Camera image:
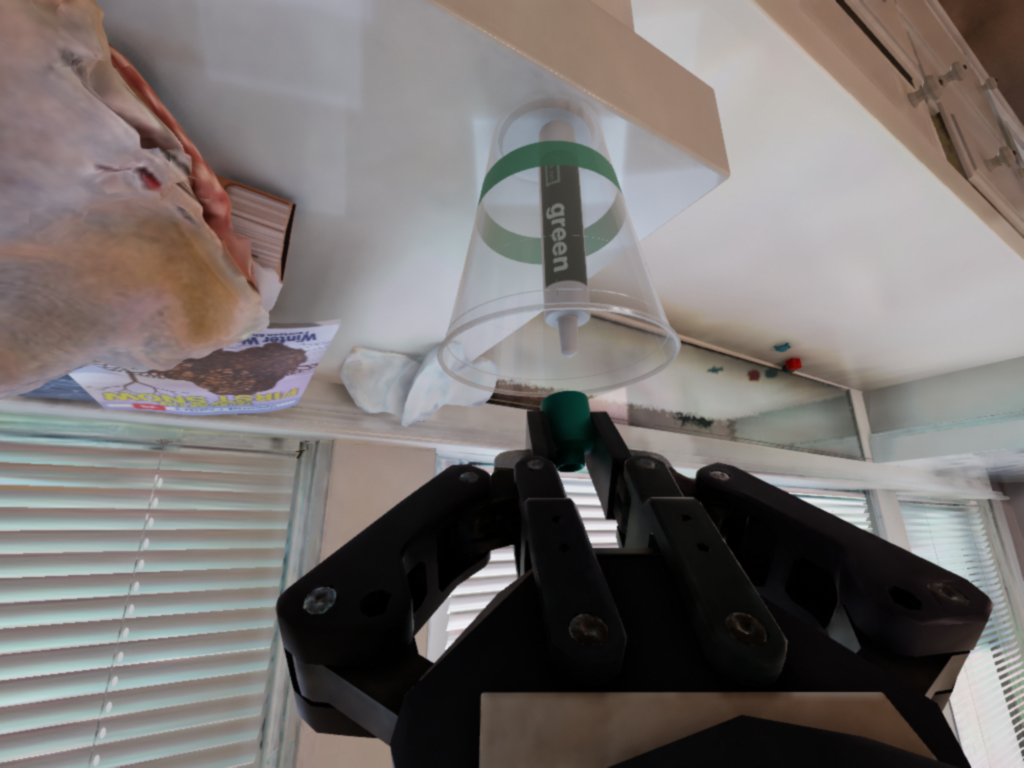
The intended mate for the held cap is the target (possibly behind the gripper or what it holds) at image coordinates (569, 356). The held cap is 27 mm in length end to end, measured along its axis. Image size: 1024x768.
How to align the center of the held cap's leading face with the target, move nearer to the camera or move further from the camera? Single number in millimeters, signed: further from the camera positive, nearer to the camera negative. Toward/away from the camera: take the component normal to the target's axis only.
-7

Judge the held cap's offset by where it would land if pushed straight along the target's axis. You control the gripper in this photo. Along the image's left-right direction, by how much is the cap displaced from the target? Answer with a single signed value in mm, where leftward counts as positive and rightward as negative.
+3 mm

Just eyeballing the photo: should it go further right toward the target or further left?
It should go further right.

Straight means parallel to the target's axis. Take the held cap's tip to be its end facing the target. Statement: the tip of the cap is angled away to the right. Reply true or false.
false

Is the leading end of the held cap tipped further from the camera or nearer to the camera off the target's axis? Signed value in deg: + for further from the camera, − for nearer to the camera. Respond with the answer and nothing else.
12.6

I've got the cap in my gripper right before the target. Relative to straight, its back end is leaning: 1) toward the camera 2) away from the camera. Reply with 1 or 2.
1

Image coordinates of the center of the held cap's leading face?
(563, 400)

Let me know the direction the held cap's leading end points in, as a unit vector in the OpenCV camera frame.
[-0.02, -0.86, 0.52]

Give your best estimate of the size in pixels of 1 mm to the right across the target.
2.6

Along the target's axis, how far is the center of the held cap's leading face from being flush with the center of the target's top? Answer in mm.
16 mm

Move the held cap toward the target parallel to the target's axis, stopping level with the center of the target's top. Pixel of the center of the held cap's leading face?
(562, 363)

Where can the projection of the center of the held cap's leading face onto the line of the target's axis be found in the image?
(571, 395)

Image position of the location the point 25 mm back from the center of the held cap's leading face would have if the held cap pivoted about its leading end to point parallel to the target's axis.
(567, 466)
